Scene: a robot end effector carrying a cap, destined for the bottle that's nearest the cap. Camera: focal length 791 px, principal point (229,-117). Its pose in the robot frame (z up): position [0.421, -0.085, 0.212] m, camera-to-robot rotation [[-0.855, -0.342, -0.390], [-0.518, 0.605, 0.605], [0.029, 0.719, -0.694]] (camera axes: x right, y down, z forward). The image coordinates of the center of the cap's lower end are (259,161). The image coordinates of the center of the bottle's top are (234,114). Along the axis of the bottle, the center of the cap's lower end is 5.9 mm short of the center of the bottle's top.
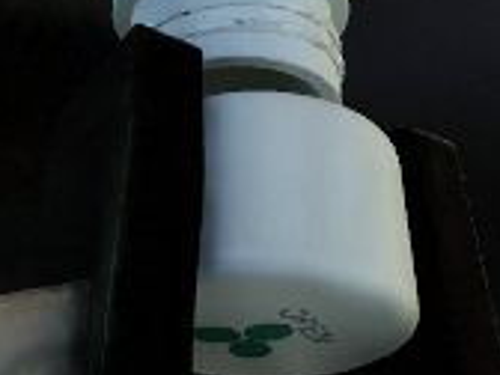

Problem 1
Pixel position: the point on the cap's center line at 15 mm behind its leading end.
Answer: (260,307)
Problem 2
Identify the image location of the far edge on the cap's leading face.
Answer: (261,223)
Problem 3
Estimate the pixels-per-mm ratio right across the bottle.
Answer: 8.6
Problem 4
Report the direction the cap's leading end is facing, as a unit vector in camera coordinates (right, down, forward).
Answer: [0.02, -0.67, 0.74]
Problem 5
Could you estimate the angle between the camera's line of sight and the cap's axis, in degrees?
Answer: 62°
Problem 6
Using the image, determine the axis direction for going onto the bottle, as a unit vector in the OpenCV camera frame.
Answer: [-0.03, -0.72, 0.69]
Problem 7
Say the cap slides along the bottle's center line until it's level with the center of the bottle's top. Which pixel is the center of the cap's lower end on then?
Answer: (256,112)
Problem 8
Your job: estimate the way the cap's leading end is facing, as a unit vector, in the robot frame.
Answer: [-0.08, 0.03, -1.00]
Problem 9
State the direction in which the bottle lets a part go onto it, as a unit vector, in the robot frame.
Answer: [0.00, 0.00, -1.00]
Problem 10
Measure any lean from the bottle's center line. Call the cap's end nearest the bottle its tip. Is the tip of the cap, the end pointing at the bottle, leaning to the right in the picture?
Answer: Yes
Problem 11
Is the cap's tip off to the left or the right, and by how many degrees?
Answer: The right, 3°
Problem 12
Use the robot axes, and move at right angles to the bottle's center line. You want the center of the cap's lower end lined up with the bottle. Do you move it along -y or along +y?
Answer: +y
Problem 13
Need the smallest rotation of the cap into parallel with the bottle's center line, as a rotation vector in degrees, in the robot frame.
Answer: [-2, -4, 0]
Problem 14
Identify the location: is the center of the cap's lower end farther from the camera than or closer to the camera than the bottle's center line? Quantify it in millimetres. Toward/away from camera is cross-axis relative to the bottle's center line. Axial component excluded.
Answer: Closer, 0.2 mm
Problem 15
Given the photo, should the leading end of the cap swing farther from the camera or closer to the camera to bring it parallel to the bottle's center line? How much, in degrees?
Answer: Closer, 4°
